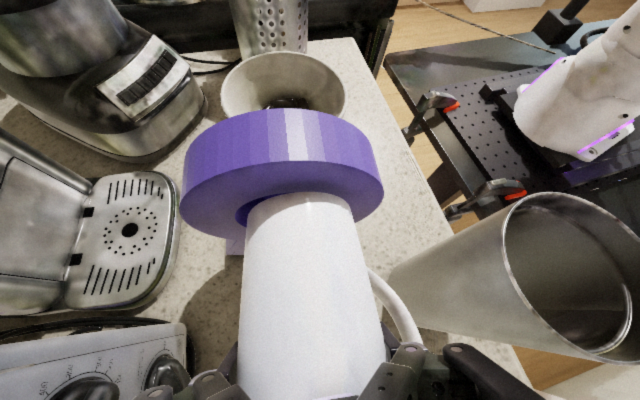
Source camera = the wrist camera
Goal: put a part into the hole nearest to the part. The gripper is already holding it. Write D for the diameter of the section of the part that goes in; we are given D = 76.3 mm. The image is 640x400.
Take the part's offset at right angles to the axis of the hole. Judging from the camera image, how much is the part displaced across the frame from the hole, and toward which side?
8 mm toward the right
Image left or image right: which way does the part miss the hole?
Image right
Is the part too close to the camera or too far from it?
Too close
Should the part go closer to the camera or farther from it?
Farther
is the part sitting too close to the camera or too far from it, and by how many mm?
too close to the camera, 16 mm
